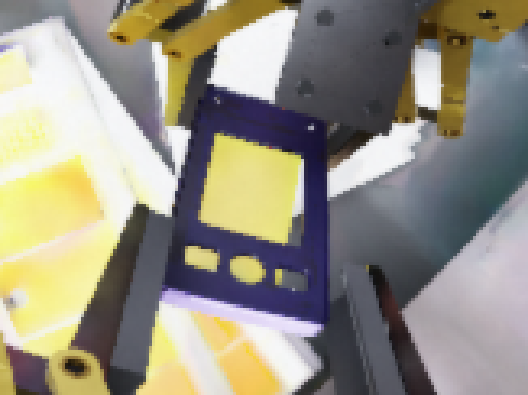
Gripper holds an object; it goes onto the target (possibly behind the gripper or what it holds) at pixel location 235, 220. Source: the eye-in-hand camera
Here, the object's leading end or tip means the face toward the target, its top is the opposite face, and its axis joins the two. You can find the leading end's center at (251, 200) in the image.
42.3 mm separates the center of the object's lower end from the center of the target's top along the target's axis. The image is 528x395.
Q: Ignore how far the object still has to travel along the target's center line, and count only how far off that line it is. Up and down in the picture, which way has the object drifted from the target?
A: Down
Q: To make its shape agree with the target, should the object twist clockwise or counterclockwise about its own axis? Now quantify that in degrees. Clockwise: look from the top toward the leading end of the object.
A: Counterclockwise, 1°
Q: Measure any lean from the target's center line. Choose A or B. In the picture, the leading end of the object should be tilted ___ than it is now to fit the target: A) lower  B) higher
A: B
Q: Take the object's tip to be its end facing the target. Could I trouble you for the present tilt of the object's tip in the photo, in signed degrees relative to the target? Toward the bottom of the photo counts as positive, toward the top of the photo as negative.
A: +29°
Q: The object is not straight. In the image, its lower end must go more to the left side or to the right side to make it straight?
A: right
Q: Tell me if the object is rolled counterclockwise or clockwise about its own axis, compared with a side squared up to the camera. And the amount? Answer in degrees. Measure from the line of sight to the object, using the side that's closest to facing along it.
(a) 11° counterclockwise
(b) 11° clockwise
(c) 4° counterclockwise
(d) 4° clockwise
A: a
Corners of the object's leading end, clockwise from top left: (199, 92), (323, 128), (323, 341), (149, 300)
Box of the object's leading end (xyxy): [149, 92, 323, 341]
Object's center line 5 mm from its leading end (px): (255, 190)
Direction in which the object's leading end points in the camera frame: [-0.34, 0.80, 0.50]
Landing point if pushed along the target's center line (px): (231, 226)
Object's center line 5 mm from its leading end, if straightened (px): (254, 197)
